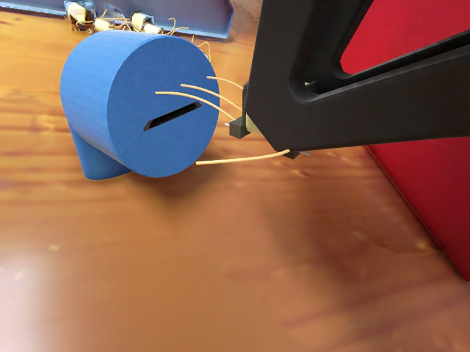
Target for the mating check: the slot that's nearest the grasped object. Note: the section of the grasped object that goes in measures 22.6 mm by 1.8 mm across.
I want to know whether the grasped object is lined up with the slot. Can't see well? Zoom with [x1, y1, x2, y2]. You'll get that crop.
[100, 0, 300, 200]
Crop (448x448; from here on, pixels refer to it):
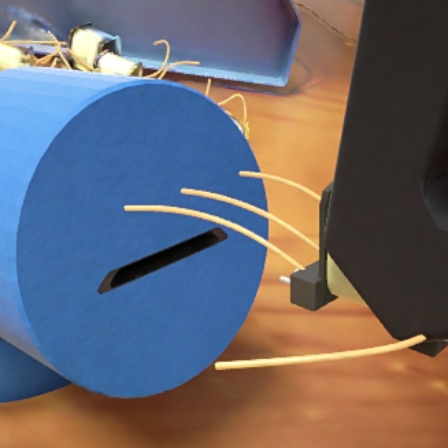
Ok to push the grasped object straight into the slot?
Not yet. Shift the grasped object 10.9 mm toward the bottom of the picture and 5.6 mm further from the camera. Then guide it straight in.
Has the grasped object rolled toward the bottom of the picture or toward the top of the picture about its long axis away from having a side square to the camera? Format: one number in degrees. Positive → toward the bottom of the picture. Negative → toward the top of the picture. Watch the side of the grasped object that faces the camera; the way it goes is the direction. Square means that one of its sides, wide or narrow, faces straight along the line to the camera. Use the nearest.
24
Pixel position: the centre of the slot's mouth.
[167, 256]
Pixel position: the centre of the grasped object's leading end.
[187, 188]
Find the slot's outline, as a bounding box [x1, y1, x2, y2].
[109, 232, 218, 285]
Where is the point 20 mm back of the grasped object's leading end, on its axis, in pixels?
[290, 217]
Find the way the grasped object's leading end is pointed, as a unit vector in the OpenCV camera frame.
[-0.77, -0.38, 0.51]
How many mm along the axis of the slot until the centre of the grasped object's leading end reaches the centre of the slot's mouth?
7.1 mm
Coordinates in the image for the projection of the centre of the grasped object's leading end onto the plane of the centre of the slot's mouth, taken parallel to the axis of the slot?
[157, 180]
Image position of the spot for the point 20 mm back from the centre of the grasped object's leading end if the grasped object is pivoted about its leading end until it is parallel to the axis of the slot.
[291, 215]
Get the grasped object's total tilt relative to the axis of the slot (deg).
1°
